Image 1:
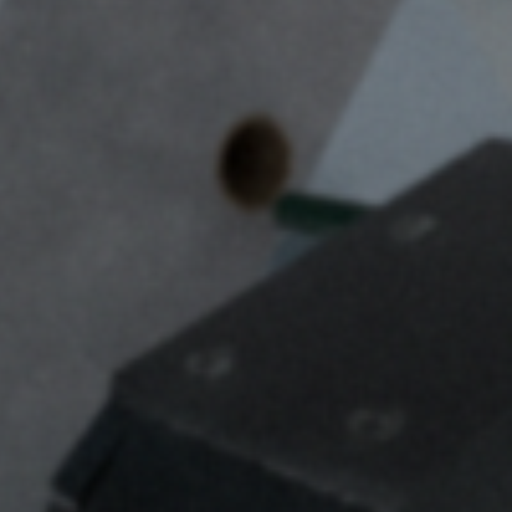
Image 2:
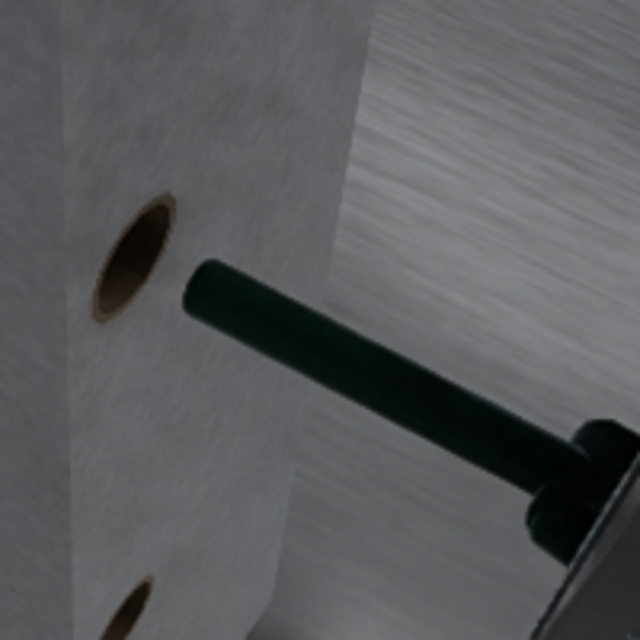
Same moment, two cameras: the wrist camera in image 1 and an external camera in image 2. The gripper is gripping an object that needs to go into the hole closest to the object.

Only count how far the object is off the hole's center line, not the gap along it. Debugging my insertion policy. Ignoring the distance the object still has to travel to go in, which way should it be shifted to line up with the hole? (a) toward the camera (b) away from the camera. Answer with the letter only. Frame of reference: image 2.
b
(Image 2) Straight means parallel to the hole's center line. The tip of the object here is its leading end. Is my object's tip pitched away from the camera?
No.
